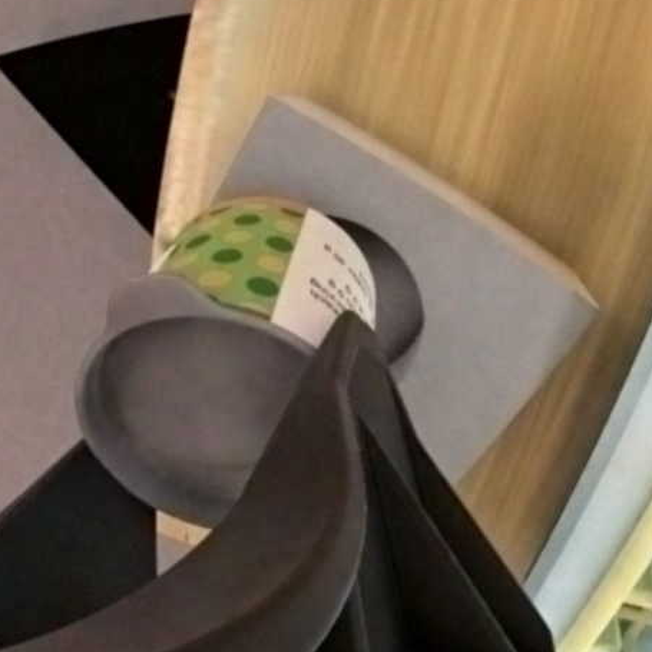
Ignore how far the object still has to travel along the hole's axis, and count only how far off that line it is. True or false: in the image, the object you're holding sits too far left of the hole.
True
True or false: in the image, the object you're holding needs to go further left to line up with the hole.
False
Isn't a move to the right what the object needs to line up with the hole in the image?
Yes
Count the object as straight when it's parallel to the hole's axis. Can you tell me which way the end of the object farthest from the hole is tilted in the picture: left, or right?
Right
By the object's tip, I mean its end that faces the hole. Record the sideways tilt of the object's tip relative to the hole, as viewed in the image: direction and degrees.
Left, 5°
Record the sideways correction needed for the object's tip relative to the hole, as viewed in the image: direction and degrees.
Right, 5°
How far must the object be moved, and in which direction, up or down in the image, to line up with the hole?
10.7 mm down
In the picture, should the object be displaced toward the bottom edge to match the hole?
Yes
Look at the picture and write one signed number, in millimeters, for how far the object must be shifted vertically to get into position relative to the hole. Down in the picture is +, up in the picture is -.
+10.7 mm
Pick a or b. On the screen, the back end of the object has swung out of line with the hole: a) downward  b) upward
a
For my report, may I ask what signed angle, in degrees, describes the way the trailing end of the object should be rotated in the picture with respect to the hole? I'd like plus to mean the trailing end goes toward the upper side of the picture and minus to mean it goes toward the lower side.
+14°
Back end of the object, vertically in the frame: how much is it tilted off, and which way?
14°, down
